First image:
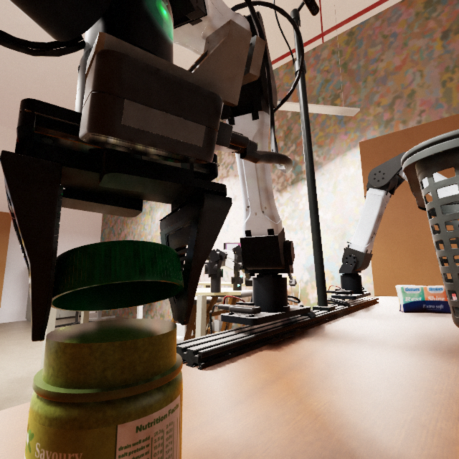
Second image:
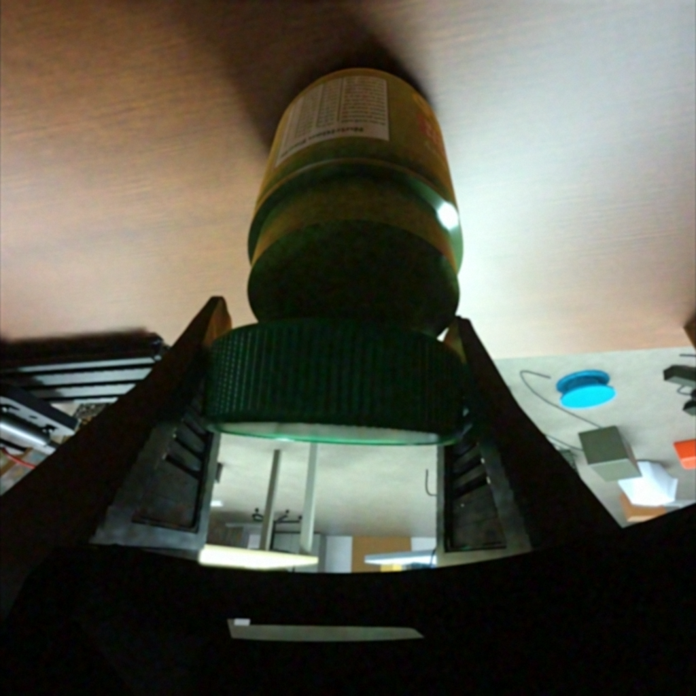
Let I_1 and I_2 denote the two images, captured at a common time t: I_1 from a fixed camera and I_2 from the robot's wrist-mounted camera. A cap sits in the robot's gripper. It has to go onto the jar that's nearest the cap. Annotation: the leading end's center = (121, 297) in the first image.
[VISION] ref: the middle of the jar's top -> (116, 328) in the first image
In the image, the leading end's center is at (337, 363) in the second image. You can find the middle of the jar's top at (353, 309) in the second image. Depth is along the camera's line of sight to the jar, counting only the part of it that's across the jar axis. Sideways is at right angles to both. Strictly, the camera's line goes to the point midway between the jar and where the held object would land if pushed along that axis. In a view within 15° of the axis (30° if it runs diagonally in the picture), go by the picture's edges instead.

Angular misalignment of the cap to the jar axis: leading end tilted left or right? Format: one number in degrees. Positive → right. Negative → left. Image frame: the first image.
5
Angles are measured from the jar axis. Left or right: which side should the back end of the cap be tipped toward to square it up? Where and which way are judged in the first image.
Right
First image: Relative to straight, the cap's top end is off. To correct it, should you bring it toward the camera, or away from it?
toward
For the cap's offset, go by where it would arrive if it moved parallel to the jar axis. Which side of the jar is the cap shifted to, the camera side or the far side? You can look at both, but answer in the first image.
The far side, 7.6 mm.
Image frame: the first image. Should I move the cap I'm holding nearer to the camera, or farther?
I should move it nearer.
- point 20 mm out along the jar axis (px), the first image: (119, 287)
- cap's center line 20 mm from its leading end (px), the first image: (120, 262)
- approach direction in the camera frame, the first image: [0.01, 0.99, -0.17]
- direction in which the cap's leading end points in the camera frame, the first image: [0.19, 0.90, -0.38]
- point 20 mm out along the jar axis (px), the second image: (350, 369)
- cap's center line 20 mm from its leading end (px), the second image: (332, 436)
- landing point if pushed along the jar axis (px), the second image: (339, 323)
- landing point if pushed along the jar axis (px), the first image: (120, 325)
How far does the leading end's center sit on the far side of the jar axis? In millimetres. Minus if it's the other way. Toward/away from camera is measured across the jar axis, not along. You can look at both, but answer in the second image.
6.9
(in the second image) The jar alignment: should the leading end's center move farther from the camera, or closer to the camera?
closer
